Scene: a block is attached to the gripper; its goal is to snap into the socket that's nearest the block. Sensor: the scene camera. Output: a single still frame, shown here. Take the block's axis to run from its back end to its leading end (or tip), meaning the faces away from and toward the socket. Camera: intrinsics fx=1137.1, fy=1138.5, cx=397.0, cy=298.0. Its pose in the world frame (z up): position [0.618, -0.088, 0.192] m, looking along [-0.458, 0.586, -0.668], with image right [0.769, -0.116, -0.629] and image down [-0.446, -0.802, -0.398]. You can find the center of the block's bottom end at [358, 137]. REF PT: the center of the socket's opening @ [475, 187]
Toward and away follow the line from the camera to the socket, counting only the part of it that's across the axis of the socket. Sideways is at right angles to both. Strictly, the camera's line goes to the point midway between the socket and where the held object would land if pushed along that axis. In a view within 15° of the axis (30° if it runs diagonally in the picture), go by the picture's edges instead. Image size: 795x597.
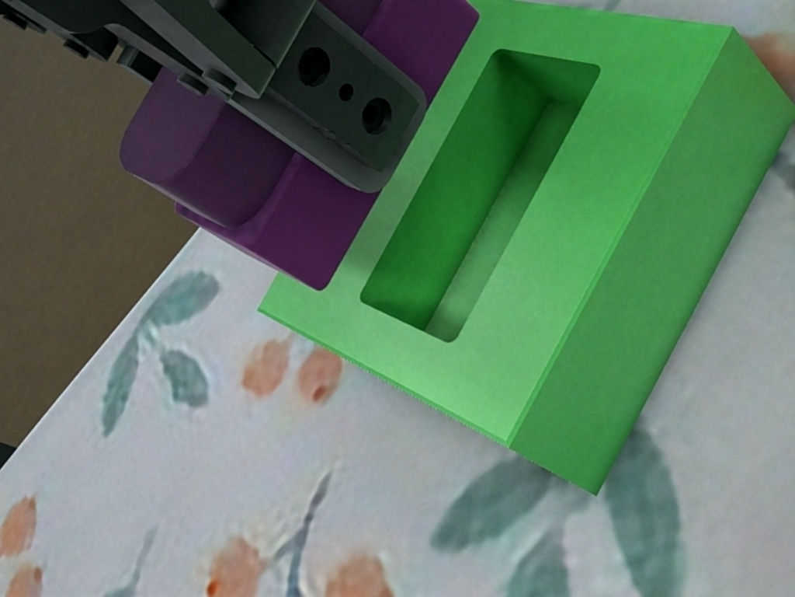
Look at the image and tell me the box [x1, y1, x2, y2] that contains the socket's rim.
[356, 47, 604, 345]
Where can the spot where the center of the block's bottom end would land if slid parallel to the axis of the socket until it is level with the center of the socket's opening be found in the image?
[431, 192]
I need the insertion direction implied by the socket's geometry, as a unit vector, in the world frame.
[0.00, 0.00, -1.00]
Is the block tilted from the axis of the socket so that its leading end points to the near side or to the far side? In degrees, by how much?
1 degree to the near side
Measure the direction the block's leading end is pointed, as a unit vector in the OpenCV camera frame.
[0.64, 0.41, 0.65]
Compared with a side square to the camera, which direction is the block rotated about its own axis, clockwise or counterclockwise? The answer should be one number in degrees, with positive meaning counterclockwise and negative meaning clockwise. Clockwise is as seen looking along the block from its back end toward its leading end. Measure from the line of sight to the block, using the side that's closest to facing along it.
12
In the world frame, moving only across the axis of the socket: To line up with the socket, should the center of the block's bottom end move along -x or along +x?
+x
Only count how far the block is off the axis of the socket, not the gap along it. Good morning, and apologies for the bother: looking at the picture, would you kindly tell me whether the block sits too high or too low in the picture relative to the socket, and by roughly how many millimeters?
Too low, by 6.6 mm
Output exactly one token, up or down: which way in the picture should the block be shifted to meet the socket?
up
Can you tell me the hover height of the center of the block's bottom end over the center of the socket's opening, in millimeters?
24.2
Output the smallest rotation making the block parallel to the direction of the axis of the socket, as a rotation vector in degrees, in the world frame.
[1, 1, 0]
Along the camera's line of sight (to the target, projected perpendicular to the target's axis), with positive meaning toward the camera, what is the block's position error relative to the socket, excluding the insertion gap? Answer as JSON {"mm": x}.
{"mm": -10.4}
